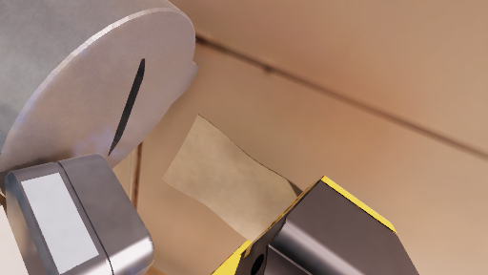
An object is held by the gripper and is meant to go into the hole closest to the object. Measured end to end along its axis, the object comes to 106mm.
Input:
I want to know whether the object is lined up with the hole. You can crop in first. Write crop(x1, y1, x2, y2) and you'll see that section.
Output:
crop(60, 0, 310, 250)
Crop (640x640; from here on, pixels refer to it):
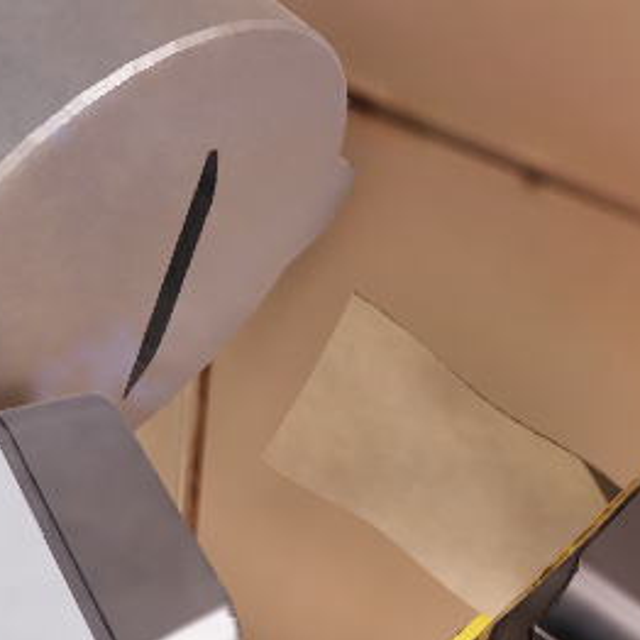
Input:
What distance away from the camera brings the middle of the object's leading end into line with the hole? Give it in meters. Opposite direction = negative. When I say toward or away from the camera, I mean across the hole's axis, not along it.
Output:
-0.032
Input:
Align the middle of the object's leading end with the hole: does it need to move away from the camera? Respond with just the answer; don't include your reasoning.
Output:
No
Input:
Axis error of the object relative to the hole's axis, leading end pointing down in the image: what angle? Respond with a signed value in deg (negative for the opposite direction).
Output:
0
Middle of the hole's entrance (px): (171, 288)
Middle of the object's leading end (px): (304, 378)
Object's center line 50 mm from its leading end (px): (482, 510)
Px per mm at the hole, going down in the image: 6.0
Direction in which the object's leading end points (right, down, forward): [-0.80, -0.60, -0.04]
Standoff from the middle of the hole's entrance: 0.022 m
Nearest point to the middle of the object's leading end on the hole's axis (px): (275, 367)
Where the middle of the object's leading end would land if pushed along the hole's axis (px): (224, 317)
